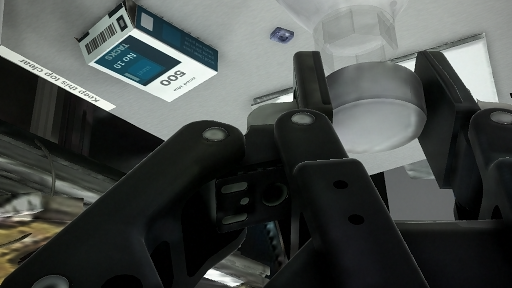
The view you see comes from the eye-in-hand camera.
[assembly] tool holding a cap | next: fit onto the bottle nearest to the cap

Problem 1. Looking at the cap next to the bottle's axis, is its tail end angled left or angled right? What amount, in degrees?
1 degree left

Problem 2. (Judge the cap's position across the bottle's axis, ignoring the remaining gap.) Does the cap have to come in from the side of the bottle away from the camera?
No

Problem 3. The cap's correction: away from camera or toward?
Away from the camera.

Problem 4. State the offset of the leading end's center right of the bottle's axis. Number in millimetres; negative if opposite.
+1.6

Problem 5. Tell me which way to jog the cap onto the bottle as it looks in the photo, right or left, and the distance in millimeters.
Left, 1.6 millimeters

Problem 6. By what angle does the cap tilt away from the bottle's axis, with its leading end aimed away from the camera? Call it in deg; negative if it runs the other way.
+2

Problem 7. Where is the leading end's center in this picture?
(367, 92)

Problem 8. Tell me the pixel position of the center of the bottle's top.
(356, 55)

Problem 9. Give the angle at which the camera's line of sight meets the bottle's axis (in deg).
55

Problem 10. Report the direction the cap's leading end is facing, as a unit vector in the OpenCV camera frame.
[0.00, -0.87, 0.49]

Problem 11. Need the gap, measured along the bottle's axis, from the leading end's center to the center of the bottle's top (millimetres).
16.6

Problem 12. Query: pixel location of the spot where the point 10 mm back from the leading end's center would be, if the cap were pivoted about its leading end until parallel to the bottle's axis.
(371, 123)

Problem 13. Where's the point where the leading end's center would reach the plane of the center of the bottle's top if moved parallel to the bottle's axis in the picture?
(360, 43)
